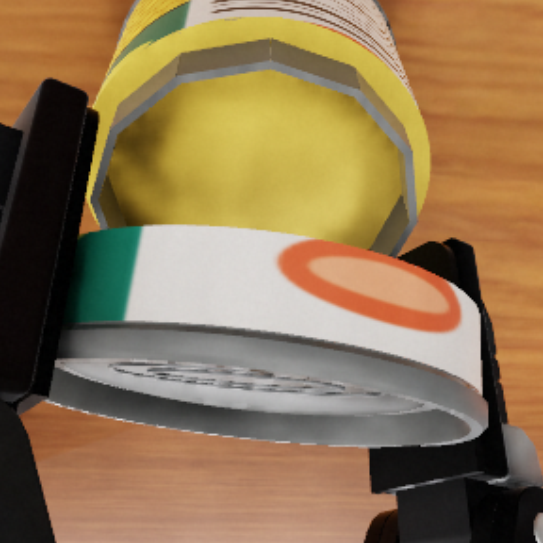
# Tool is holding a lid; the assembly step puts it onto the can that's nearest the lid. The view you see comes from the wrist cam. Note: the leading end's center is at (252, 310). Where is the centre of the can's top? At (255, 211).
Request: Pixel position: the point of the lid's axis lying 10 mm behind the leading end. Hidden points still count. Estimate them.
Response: (244, 381)
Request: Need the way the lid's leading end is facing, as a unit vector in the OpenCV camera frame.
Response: [0.10, -0.89, 0.44]
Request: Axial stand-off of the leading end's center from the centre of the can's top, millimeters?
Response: 23.5 mm
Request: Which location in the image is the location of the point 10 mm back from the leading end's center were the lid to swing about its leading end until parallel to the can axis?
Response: (251, 364)
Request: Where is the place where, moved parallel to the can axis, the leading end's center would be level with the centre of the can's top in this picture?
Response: (253, 212)
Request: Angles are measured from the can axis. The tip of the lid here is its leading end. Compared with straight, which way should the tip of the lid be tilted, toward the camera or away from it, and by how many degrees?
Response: Away from the camera, 30°
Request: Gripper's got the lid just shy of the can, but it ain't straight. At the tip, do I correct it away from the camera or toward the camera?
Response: Away
